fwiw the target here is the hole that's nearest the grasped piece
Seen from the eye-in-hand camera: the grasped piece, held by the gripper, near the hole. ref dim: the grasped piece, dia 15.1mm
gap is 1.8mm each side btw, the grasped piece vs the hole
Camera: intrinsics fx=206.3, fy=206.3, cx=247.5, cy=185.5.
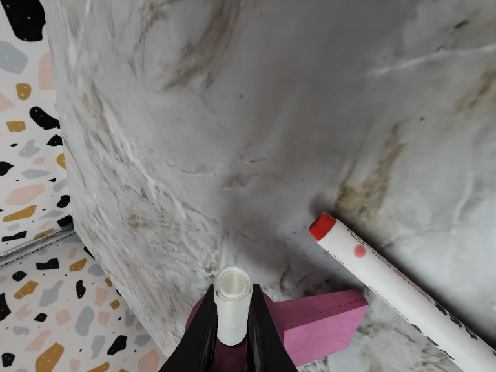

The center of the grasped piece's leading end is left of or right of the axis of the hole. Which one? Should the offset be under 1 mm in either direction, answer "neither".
Left
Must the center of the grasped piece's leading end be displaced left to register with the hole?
No
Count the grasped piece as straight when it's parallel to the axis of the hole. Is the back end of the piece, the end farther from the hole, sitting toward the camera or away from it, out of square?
Toward the camera
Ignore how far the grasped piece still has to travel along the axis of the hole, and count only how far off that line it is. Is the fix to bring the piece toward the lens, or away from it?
Away from the lens, 1.5 mm.
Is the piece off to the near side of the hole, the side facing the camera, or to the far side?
near
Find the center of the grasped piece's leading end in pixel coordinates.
(231, 326)
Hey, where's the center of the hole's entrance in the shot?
(234, 325)
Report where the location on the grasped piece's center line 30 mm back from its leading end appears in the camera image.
(232, 291)
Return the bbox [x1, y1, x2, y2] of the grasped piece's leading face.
[215, 309, 247, 345]
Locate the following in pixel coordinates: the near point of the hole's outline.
(235, 348)
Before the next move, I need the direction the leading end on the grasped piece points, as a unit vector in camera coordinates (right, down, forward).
[-0.06, 0.83, 0.55]
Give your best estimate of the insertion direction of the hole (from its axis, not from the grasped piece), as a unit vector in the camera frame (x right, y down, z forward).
[-0.03, 0.88, 0.47]
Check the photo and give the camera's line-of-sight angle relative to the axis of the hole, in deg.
28.1°
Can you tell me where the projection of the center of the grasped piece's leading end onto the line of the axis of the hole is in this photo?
(234, 322)
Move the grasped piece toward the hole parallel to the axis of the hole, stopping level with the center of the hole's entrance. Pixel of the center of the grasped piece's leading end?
(231, 329)
